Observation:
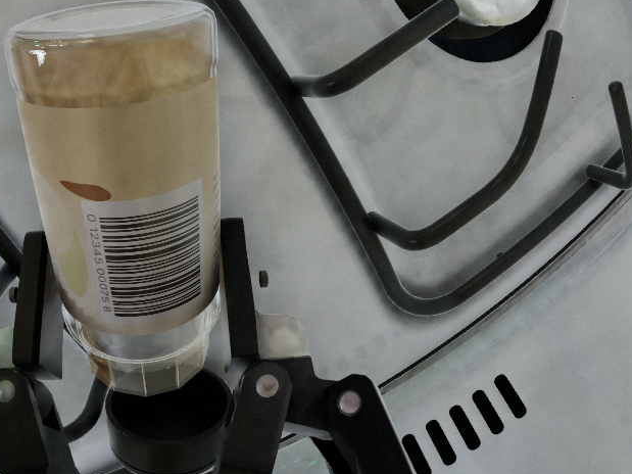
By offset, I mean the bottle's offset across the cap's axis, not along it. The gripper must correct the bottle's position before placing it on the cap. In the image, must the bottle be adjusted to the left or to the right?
To the right
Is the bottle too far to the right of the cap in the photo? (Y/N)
N
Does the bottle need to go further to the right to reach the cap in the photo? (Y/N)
Y
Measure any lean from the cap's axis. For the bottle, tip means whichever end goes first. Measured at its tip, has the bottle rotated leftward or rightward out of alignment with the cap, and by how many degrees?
Rightward, 2°
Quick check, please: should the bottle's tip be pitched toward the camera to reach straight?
Yes
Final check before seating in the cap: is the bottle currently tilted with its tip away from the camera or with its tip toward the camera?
It is tilted with its tip 13° away from the camera.
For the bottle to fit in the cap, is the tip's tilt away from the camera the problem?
Yes
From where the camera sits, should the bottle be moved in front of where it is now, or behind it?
behind
